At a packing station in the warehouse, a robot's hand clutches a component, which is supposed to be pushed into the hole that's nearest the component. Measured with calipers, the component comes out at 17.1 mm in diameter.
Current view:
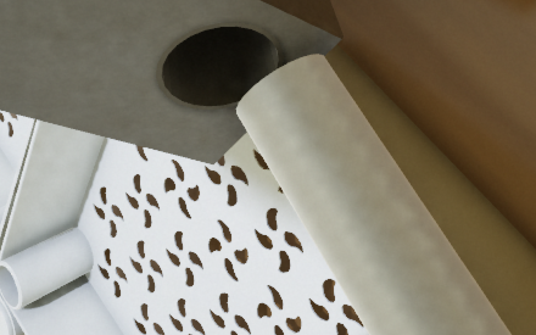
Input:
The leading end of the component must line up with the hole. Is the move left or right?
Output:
left
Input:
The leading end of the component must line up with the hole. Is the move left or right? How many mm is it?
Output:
left, 9 mm
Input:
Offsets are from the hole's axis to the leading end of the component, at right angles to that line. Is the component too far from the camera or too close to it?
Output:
Too far from the camera, by 3 mm.
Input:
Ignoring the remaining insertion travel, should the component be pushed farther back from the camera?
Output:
No.
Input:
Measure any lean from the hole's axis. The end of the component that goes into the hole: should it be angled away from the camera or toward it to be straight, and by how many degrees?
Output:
Away from the camera, 21°
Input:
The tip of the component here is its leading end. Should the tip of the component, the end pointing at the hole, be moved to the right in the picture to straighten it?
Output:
Yes
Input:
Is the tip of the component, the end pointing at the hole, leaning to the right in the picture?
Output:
No
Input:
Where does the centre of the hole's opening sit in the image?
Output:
[222, 68]
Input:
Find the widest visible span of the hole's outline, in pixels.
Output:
118 px
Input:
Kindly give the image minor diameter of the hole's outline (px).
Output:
77 px
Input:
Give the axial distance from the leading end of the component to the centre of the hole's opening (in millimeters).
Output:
5 mm
